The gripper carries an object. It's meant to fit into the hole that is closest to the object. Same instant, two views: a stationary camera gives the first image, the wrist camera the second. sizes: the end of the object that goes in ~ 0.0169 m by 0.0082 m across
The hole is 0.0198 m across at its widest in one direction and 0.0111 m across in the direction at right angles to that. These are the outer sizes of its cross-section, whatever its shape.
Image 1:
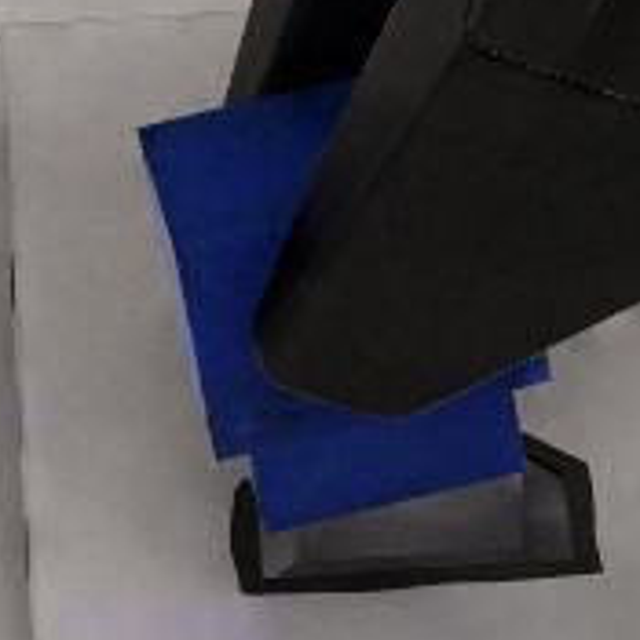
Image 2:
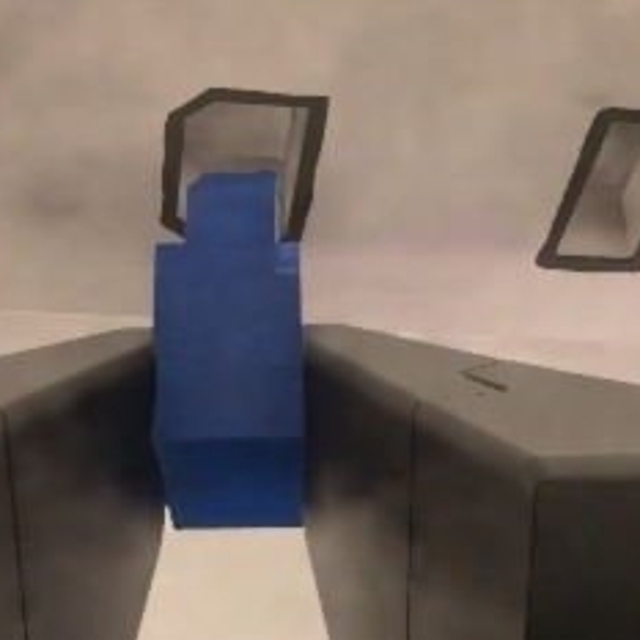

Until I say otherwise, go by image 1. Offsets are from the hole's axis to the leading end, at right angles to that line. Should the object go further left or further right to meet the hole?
right
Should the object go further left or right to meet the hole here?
right
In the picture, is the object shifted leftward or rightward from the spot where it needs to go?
It's shifted leftward.
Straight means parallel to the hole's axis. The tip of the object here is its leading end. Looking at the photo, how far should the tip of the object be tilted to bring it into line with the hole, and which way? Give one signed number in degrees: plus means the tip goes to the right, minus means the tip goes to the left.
-7°
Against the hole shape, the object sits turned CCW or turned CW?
CCW
